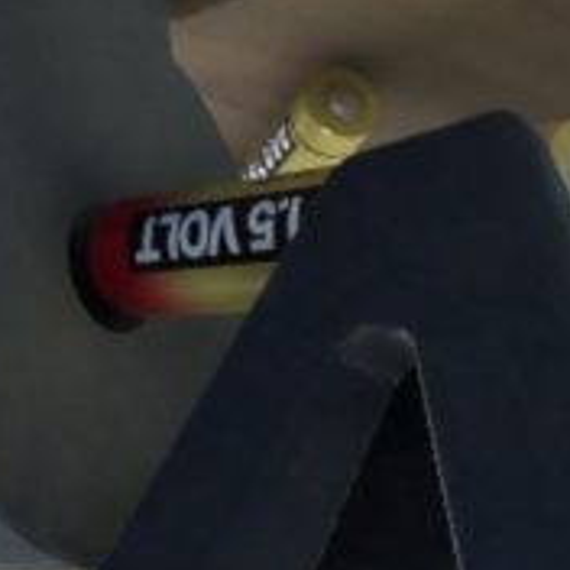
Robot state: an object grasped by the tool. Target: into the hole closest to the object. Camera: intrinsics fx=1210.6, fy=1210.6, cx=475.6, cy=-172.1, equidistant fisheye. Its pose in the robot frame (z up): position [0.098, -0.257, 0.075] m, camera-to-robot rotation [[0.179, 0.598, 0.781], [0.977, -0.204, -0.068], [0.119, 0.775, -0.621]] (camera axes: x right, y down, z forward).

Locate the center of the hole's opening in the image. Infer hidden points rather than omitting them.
[112, 266]

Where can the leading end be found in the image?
[133, 257]

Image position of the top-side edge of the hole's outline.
[95, 200]

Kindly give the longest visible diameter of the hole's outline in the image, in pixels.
137 px

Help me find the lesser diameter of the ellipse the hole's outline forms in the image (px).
82 px

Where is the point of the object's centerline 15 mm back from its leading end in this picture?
[261, 244]

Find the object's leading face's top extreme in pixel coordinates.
[122, 197]

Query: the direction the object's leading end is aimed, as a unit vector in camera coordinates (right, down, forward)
[-0.83, 0.29, 0.48]

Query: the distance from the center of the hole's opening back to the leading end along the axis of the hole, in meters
0.0010 m

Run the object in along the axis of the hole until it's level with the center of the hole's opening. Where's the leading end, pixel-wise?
[124, 259]

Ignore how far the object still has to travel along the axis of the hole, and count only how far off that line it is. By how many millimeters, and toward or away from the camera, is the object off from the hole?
1.9 mm away from the camera.

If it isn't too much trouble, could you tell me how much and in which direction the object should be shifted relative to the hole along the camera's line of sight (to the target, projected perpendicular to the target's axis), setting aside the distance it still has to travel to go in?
1.9 mm toward the camera

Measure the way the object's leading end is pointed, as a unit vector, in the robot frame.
[0.40, -0.90, -0.17]

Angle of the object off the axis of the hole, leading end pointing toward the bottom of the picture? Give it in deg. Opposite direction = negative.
-5

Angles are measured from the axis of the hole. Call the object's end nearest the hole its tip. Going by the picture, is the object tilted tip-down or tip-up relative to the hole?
tip-up

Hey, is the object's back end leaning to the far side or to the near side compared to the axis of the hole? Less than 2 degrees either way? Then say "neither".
near side

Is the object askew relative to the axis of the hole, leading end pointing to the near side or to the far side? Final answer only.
far side

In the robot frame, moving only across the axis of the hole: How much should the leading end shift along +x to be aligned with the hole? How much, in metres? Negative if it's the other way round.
-0.0015

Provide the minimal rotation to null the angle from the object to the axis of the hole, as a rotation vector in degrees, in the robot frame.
[-10, -2, -10]

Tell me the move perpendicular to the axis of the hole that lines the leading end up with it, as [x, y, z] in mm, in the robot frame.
[-1.5, -0.4, 1.2]

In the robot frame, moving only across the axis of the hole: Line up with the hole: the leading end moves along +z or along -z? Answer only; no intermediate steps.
+z

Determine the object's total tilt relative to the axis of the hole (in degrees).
14 degrees
